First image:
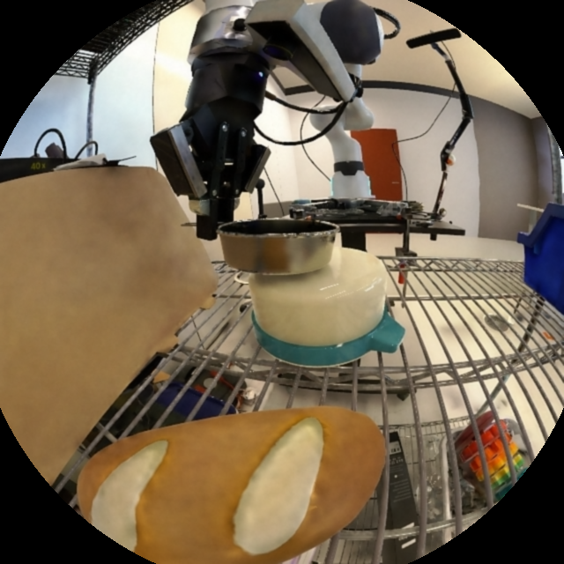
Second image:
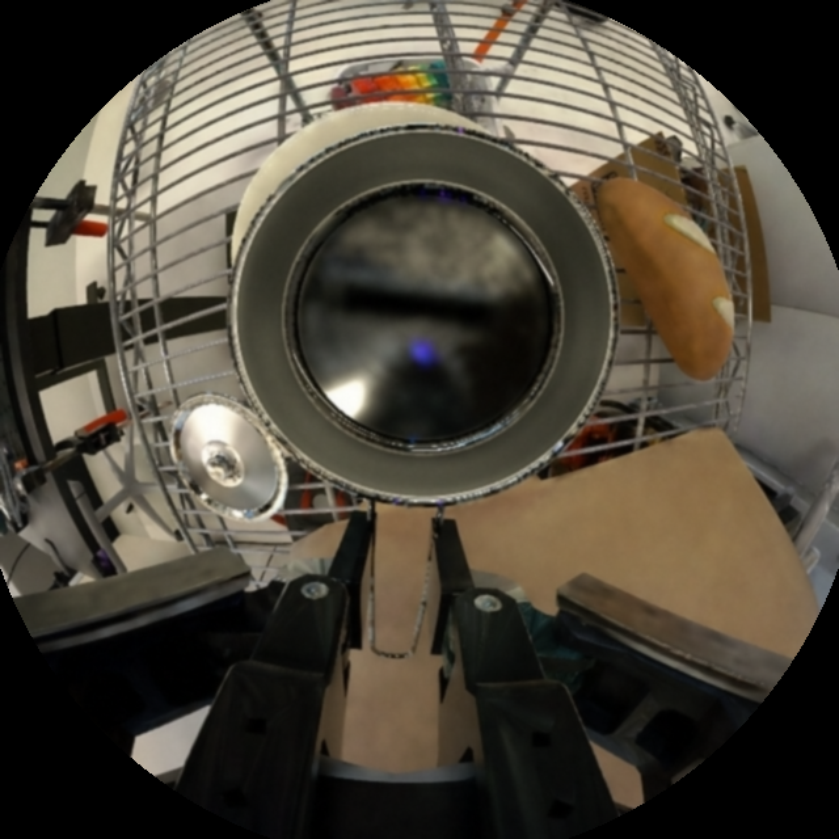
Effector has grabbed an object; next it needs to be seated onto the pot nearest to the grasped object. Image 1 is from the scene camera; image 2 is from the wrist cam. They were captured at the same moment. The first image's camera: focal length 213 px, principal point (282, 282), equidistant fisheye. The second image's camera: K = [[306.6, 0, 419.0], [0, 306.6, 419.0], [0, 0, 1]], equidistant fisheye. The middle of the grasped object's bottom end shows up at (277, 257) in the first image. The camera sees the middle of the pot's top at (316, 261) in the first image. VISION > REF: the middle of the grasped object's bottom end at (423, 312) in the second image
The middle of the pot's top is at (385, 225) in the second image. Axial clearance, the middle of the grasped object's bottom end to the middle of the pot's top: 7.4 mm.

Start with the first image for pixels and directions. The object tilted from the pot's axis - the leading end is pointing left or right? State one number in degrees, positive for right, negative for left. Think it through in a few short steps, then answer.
Leading end at (277, 257)
20 mm back along its center line: (277, 233)
If it were straight, that would be at (274, 233)
The difference has a component of 2.9 px right
At about 1.24 px/mm, that's 2.9 / 1.24 = 2.3 mm
Its upper end leans asin(2.3 / 20) = 7° that way, so its leading end points left
=> -7

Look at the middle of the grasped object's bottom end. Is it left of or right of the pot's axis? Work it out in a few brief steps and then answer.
Leading end at (277, 257), pot at (316, 261)
Gap along the axis ≈ 7.4 mm
Pushed straight on, it lands at (278, 265)
Its miss has a component of 38.2 px left
Scale that way ≈ 1.19 px/mm
Offset = 38.2 / 1.19 = 32.1 mm
=> left
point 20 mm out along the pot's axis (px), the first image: (315, 238)
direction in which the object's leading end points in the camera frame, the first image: [0.00, 0.92, 0.39]
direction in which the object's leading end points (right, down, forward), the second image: [-0.01, -0.23, 0.97]
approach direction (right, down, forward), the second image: [-0.05, -0.33, 0.94]
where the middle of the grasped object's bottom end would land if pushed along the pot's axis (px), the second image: (422, 312)
